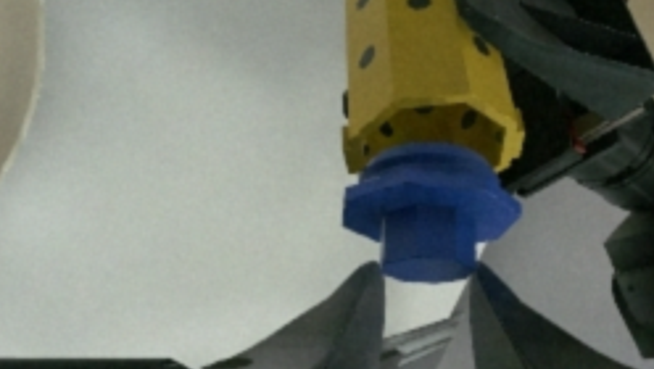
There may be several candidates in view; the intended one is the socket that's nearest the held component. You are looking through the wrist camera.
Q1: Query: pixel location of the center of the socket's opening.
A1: (433, 154)
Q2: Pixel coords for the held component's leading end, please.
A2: (428, 172)
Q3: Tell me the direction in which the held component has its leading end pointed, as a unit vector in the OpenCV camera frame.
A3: [0.03, -0.93, 0.36]
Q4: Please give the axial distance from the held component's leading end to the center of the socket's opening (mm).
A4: 6.1
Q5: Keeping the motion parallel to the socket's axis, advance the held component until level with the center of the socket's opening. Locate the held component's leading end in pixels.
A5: (426, 155)
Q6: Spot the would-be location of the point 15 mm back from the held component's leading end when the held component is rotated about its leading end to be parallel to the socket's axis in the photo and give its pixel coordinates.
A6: (434, 218)
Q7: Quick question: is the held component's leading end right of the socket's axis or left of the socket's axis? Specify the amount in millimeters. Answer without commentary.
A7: 2.0 mm left
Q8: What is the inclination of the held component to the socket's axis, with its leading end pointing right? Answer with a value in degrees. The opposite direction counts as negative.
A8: 7.2
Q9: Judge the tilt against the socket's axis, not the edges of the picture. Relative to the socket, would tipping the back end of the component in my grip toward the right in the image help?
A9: Yes
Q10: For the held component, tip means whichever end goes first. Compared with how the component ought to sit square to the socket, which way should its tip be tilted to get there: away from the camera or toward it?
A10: Away from the camera
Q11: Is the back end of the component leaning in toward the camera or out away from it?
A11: away
